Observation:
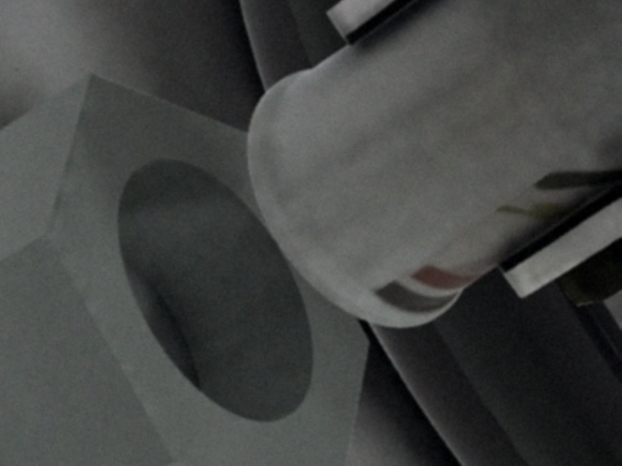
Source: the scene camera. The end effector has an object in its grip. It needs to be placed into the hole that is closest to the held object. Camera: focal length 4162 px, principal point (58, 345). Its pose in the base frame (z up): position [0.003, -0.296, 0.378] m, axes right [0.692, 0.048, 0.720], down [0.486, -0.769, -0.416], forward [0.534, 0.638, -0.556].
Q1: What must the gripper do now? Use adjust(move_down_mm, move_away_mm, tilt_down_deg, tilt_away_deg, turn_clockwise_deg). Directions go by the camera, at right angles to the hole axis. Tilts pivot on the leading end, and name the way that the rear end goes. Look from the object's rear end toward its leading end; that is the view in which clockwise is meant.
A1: adjust(1.2, -4.1, 4, 8, 0)
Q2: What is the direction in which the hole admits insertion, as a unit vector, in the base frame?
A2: [0.00, 0.00, -1.00]
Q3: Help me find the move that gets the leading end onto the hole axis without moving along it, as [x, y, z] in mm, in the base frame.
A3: [-1.7, -3.9, 0.0]
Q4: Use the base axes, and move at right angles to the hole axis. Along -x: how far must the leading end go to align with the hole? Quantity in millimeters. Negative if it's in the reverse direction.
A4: 1.7
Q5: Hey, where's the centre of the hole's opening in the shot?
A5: (217, 289)
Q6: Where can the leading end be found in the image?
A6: (352, 203)
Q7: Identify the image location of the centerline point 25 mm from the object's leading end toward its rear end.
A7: (461, 128)
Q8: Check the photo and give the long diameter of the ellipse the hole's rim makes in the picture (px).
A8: 290
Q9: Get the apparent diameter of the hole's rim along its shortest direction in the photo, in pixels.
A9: 151
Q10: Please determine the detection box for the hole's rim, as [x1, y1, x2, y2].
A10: [117, 159, 312, 421]
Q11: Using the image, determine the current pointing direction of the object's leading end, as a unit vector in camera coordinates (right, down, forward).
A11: [-0.61, 0.43, 0.67]
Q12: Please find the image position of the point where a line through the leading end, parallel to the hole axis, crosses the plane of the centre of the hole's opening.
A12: (225, 275)
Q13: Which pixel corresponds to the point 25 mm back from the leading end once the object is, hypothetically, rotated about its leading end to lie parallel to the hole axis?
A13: (477, 131)
